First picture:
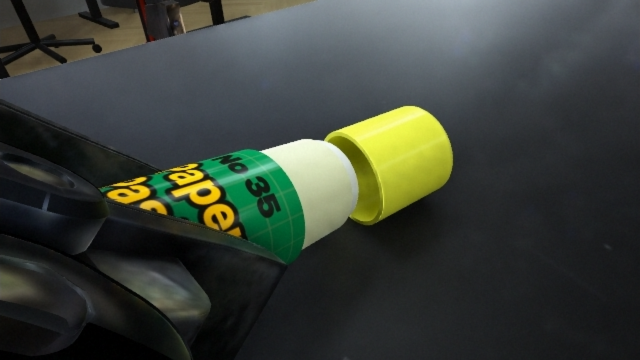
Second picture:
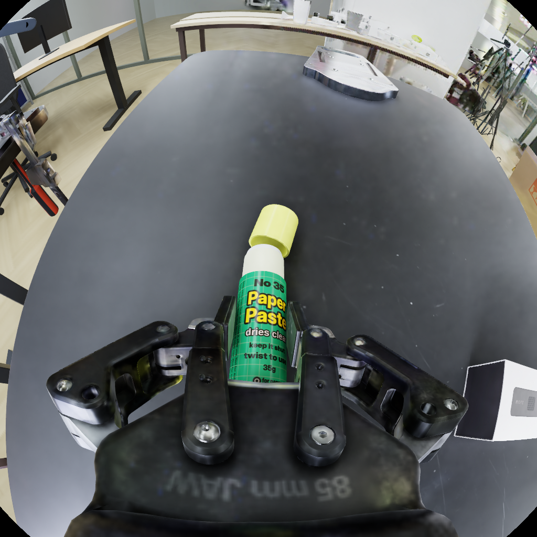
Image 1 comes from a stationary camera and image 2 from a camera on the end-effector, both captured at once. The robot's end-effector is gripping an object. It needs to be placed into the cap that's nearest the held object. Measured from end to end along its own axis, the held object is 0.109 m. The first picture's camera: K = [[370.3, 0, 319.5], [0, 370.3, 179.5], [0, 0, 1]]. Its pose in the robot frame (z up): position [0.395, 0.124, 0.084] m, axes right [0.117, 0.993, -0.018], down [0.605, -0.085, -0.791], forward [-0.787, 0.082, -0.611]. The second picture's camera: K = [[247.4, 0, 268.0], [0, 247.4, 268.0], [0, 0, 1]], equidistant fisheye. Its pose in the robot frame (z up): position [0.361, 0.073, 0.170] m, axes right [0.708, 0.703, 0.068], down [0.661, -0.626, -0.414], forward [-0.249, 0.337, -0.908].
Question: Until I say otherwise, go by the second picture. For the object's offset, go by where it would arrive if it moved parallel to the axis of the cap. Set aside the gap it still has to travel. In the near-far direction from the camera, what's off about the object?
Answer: It's too near the camera.

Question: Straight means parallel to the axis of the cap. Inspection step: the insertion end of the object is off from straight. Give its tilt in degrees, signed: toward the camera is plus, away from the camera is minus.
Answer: -16°

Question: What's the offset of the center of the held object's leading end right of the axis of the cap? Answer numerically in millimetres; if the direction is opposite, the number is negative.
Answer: -1

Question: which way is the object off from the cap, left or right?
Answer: left

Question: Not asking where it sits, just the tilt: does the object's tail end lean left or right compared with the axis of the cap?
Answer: Right

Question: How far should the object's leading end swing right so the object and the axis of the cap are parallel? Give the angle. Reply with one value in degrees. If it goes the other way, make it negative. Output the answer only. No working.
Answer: 13
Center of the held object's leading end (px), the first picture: (324, 181)
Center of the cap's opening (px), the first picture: (349, 179)
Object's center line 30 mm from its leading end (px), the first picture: (242, 216)
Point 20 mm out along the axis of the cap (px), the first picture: (292, 204)
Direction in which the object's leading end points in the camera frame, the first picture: [0.64, -0.27, 0.72]
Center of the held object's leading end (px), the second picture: (264, 255)
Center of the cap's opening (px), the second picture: (268, 247)
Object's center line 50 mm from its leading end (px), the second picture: (260, 321)
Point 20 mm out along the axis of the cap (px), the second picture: (259, 271)
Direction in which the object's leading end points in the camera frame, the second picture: [0.03, -0.79, 0.62]
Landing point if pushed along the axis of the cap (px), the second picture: (268, 245)
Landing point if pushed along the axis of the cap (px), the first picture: (348, 171)

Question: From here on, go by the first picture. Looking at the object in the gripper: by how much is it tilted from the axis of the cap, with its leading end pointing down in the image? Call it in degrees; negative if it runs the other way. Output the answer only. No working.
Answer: 0

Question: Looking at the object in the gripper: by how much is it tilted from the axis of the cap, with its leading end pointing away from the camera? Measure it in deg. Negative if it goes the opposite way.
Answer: 20
